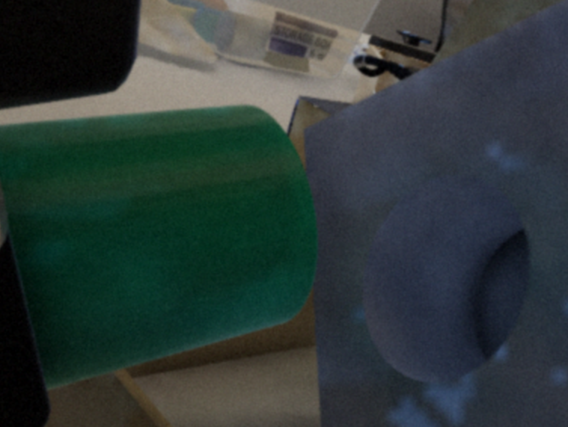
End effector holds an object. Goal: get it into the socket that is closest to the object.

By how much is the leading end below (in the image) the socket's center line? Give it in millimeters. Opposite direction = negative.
-1.4

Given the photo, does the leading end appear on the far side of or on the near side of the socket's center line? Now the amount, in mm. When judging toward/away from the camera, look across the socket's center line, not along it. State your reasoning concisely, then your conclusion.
Leading end at [261, 215], socket at [439, 276]
Gap along the axis ≈ 23.1 mm
Pushed straight in, it lands at [367, 246]
Its miss has a component of 77.6 px to the far side
Scale that way ≈ 4.65 px/mm
Offset = 77.6 / 4.65 = 16.7 mm
So: Far side, 16.7 mm

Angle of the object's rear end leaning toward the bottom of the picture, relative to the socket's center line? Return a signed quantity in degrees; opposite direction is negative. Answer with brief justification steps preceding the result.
Leading end at [261, 215]
30 mm back along its center line: [38, 255]
If it were straight, that would be at [59, 156]
The difference has a component of 103.2 px toward the bottom of the picture
At about 8.5 px/mm, that's 103.2 / 8.5 = 12.1 mm
Its rear end leans asin(12.1 / 30) = 24° that way, so its leading end points toward the top of the picture
So: 24

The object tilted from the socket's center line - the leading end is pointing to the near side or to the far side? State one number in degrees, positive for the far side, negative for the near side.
-9

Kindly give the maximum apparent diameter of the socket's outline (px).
211 px

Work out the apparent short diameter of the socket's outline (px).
162 px

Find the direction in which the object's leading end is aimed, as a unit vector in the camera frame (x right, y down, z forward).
[0.75, -0.20, 0.63]

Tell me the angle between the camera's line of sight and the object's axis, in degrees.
63°

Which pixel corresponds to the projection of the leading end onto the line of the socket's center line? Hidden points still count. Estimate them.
[336, 247]

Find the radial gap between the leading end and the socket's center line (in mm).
16.8 mm
